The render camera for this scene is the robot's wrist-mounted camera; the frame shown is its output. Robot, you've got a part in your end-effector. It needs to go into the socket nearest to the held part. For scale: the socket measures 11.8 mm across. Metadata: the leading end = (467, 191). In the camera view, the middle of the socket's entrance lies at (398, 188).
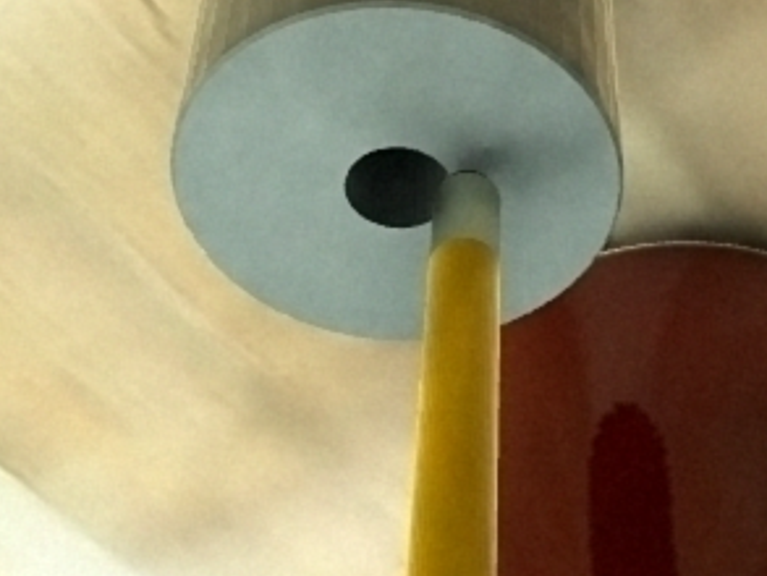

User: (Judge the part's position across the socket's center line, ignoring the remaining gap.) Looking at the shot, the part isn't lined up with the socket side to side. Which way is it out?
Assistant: Right

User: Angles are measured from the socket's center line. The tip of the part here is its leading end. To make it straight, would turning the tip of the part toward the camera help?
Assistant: Yes

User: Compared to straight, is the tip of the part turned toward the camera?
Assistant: No

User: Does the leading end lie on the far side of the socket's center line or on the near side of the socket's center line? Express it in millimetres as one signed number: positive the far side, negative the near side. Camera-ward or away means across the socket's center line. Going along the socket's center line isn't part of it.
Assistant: -2.9

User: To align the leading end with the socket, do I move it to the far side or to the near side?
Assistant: far side

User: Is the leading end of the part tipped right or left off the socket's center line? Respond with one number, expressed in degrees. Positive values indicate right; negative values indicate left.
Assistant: +1

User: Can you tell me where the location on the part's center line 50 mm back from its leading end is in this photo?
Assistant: (455, 490)

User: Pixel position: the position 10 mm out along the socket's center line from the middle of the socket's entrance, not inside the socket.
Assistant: (395, 251)

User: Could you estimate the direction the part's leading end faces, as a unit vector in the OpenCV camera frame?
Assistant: [-0.03, -0.56, 0.83]

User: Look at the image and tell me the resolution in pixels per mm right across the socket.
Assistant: 9.2
